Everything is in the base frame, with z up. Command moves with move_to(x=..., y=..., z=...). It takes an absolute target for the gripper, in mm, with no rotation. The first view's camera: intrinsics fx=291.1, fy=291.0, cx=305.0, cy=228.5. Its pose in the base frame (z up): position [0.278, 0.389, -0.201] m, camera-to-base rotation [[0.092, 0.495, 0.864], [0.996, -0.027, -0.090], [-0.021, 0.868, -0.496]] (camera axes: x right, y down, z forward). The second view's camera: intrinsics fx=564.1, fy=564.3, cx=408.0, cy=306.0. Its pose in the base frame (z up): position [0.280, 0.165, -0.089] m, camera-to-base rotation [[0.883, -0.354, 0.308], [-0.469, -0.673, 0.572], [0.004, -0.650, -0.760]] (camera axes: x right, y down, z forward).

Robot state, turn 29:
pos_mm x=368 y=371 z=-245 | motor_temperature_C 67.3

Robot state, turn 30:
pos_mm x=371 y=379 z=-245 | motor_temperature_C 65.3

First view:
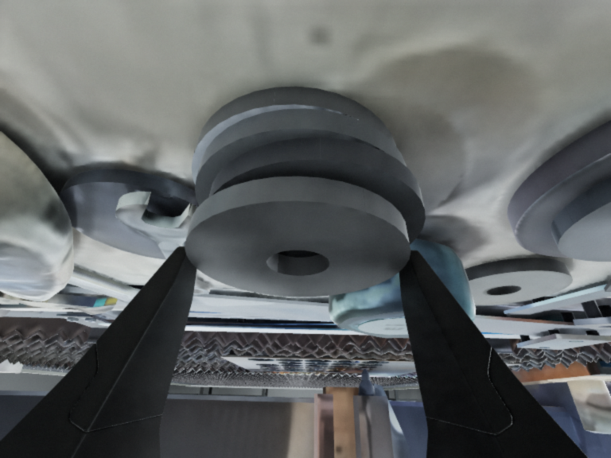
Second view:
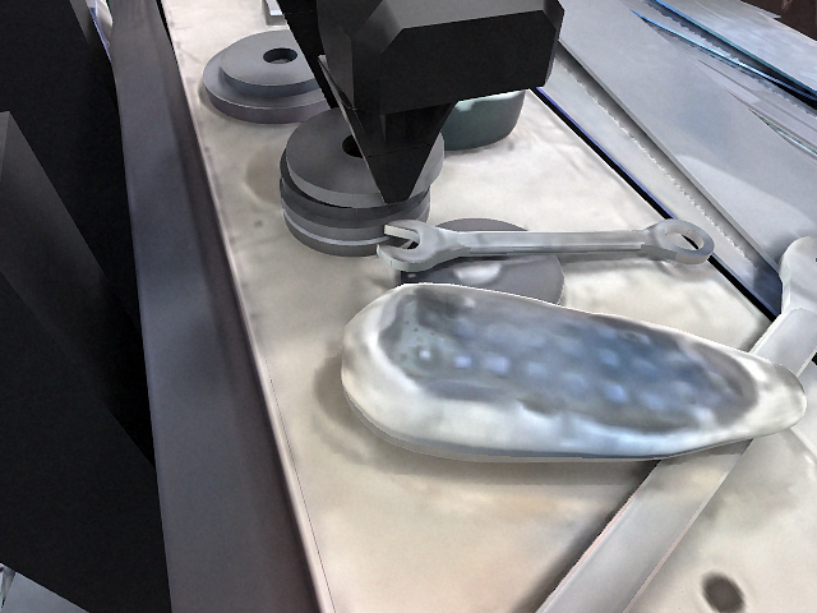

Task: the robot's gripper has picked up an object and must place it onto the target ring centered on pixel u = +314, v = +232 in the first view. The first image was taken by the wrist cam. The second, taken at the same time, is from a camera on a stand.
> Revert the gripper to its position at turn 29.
move_to(x=368, y=371, z=-245)

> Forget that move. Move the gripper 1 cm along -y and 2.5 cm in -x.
move_to(x=346, y=369, z=-245)

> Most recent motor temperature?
65.3 C

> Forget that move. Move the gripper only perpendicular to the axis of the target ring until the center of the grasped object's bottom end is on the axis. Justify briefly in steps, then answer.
Now at x=371 y=379 z=-245
Move by x=-3 y=6 z=0
x: 371 - 3 = 368
y: 379 + 6 = 385
z: -245 + 0 = -245
So: move_to(x=368, y=385, z=-245)
